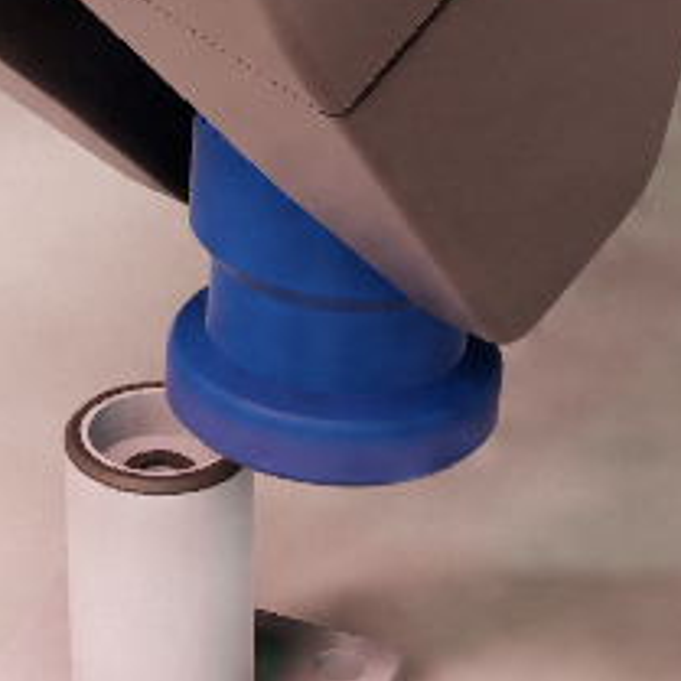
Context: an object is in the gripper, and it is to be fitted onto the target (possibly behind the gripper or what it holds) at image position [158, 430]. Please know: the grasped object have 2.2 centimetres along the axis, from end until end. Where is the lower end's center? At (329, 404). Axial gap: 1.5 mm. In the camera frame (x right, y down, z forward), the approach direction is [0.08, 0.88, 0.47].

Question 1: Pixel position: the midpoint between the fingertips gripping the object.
(364, 199)

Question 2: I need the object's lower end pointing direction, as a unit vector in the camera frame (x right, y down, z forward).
[0.01, 0.90, 0.43]

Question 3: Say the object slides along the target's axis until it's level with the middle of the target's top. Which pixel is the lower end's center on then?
(328, 433)

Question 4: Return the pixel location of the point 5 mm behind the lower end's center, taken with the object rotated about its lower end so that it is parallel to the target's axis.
(330, 307)

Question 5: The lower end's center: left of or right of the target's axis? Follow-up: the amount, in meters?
Right, 0.007 m

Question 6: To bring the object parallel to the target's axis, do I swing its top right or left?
Left

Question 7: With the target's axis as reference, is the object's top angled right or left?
Right

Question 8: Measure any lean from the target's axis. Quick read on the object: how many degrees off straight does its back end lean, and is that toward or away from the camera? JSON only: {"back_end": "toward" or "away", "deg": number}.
{"back_end": "away", "deg": 3}

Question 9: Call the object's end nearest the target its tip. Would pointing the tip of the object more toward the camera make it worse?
Yes

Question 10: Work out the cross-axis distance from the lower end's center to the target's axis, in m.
0.007 m

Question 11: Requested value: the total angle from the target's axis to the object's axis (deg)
5°
